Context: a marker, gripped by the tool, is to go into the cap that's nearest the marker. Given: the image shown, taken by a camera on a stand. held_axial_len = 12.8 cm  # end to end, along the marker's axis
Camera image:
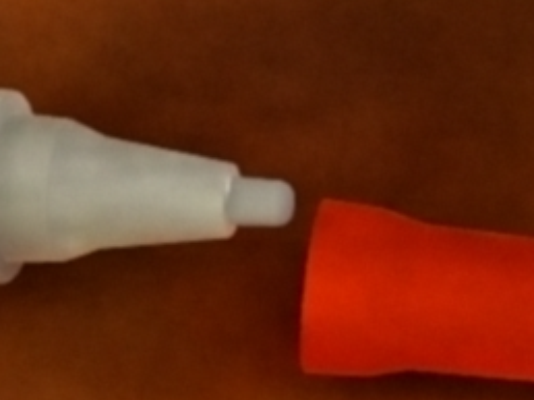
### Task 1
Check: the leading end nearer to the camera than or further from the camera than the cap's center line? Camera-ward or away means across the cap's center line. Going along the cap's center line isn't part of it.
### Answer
Nearer
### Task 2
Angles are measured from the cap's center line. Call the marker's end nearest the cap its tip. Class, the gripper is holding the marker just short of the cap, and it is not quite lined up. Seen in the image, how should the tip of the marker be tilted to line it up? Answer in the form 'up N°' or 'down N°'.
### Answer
down 2°
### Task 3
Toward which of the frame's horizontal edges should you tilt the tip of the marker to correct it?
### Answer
Toward the bottom edge
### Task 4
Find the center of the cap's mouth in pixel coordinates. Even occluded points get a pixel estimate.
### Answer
(314,285)
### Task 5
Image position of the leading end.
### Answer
(292,204)
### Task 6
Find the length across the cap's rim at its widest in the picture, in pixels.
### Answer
150
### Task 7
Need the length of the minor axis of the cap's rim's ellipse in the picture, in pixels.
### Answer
16
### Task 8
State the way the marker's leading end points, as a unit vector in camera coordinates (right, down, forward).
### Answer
[0.99, 0.06, -0.13]
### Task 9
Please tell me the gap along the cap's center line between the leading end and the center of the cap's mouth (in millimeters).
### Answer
1.7
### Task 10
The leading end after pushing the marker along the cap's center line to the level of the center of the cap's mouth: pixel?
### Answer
(313,206)
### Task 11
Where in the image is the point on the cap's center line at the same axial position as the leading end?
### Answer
(293,283)
